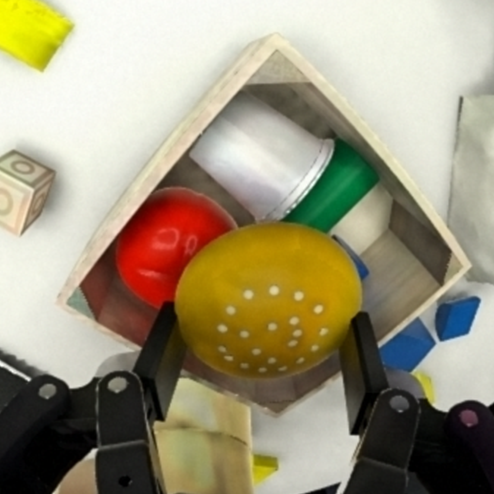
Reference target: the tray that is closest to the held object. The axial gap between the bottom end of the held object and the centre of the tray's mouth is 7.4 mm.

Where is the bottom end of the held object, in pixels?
(267, 298)
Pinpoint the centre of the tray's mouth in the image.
(280, 289)
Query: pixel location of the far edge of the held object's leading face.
(282, 351)
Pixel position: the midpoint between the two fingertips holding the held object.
(265, 320)
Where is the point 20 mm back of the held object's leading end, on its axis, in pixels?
(275, 339)
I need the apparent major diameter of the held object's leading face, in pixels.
177 px
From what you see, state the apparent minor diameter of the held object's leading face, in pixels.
132 px
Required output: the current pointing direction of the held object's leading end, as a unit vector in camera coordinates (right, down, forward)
[-0.03, -0.54, 0.84]
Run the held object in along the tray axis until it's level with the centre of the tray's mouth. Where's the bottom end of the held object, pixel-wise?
(264, 286)
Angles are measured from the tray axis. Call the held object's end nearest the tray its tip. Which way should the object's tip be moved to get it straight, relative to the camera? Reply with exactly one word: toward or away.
away
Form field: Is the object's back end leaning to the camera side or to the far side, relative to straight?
The back end leans 4° to the far side.
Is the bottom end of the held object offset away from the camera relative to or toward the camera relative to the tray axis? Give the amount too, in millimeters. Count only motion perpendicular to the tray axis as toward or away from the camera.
toward, 3.4 mm
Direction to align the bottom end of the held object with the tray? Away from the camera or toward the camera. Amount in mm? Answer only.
away, 3.4 mm
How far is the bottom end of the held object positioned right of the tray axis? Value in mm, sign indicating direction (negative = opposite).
-5.4
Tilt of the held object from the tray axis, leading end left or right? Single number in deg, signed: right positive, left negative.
2
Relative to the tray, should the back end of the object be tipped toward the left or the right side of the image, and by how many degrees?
Toward the right side, 2 degrees
